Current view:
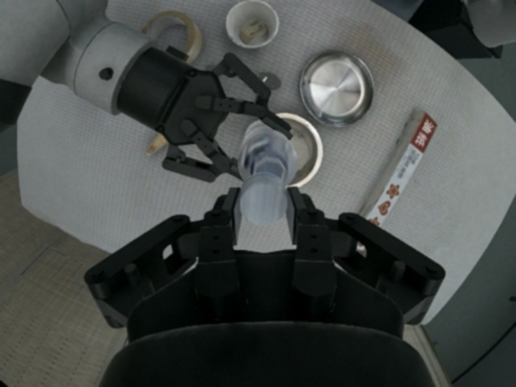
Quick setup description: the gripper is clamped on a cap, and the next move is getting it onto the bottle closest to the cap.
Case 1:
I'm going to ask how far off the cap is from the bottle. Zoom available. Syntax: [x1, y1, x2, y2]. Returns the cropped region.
[210, 140, 320, 250]
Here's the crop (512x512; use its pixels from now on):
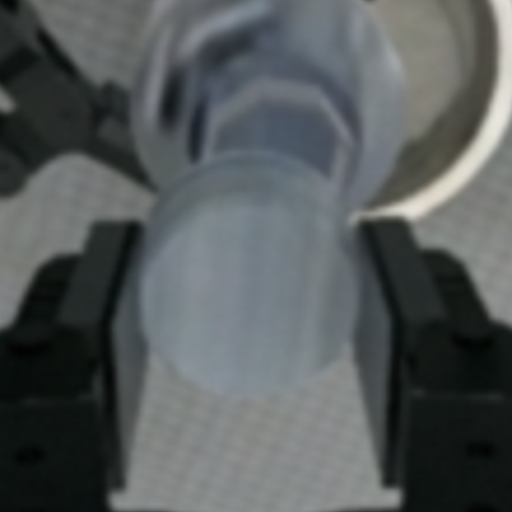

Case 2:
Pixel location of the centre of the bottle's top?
(279, 170)

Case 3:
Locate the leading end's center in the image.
(249, 250)

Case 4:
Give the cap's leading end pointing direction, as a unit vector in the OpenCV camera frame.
[0.01, -0.45, 0.89]

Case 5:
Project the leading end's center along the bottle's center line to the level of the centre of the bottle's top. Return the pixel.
(245, 189)

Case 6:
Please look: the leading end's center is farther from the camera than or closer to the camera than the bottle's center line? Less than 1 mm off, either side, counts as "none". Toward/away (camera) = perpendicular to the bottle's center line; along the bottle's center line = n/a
Farther

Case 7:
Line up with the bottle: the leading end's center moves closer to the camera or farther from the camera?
Closer

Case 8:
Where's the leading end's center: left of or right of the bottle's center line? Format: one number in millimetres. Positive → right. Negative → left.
-6.1
